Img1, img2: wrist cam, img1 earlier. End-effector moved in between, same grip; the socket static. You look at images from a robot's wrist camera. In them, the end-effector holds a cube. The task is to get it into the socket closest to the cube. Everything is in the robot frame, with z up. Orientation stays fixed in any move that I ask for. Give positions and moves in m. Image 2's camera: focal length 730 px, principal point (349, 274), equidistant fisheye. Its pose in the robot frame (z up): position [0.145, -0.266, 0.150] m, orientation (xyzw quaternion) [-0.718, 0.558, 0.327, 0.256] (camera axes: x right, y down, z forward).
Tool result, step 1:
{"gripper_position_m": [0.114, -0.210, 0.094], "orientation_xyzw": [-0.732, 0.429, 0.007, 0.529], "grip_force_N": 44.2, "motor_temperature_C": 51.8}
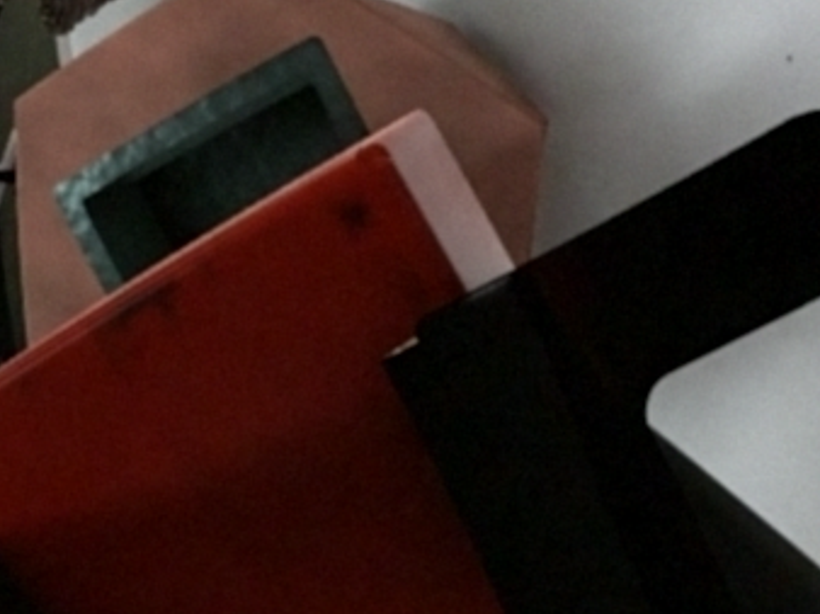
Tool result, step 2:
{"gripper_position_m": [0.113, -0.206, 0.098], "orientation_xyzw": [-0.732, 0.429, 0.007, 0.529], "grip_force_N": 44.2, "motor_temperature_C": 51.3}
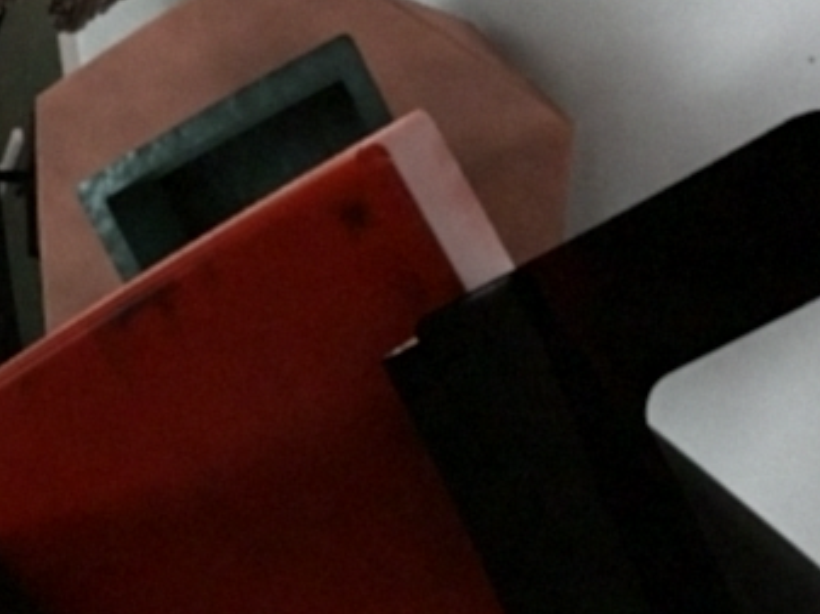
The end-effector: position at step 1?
[0.114, -0.210, 0.094]
